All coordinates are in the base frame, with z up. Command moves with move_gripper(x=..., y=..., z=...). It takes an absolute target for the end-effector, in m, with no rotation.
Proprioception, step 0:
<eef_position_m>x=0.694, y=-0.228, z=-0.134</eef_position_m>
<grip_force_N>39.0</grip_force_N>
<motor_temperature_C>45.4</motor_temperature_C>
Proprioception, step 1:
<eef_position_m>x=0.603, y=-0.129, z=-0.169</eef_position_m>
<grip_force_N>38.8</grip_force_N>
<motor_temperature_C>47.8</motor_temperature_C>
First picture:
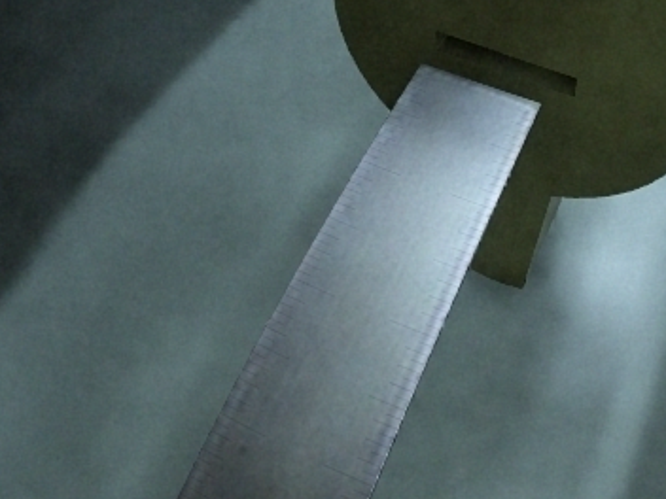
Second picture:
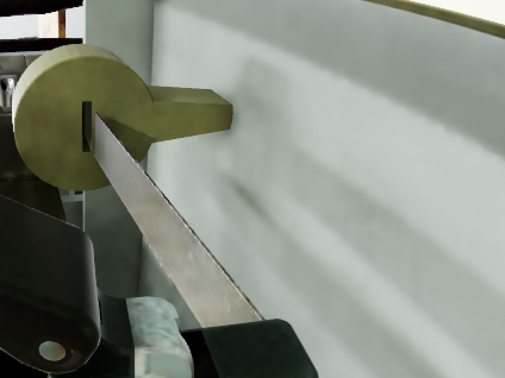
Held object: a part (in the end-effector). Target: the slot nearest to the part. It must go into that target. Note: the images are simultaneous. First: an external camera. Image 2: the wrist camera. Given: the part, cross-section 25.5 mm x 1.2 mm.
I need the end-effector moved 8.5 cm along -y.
move_gripper(x=0.603, y=-0.214, z=-0.169)
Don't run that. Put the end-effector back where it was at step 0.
move_gripper(x=0.694, y=-0.228, z=-0.134)
